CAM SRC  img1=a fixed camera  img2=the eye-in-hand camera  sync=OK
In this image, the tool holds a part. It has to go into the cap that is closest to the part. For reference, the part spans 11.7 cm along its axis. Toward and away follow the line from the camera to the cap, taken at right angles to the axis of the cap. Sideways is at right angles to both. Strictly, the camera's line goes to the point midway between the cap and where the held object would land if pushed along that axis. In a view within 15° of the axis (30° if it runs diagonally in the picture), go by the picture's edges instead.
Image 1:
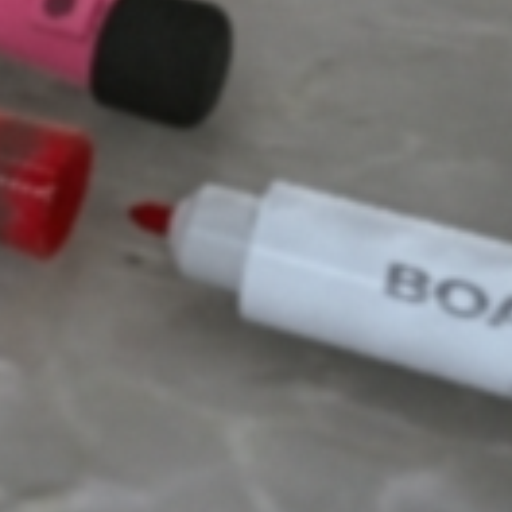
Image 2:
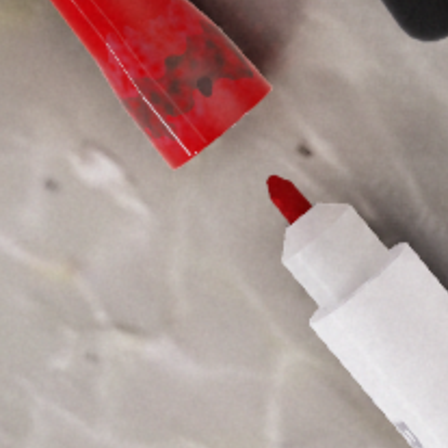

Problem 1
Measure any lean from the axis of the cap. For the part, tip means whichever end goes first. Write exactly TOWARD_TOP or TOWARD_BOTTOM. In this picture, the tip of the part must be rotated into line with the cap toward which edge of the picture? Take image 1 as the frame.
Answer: TOWARD_TOP

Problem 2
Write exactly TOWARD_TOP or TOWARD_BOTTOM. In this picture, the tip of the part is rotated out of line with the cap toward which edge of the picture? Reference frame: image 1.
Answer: TOWARD_BOTTOM

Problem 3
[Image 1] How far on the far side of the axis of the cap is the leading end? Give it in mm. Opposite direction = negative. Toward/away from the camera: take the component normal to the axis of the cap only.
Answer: 0

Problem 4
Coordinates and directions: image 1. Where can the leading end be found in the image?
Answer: (127, 210)

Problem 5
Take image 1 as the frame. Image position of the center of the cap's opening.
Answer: (67, 197)

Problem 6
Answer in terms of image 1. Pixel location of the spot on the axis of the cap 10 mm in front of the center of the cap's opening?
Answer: (152, 224)

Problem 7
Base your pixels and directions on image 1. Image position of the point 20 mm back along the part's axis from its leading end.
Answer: (304, 260)

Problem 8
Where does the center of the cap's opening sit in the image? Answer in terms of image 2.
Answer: (223, 130)

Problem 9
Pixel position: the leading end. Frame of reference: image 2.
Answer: (268, 176)

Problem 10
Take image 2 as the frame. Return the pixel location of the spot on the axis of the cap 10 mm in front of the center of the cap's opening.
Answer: (283, 201)

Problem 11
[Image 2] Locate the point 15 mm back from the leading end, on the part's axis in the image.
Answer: (357, 282)

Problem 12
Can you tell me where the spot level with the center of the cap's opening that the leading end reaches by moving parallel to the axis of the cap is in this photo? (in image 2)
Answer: (227, 126)

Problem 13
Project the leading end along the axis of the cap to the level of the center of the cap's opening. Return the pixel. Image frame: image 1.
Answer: (70, 192)

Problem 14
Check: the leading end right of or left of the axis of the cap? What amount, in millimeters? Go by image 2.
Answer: 1 mm right

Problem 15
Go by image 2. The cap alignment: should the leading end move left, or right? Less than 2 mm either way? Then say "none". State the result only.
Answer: none
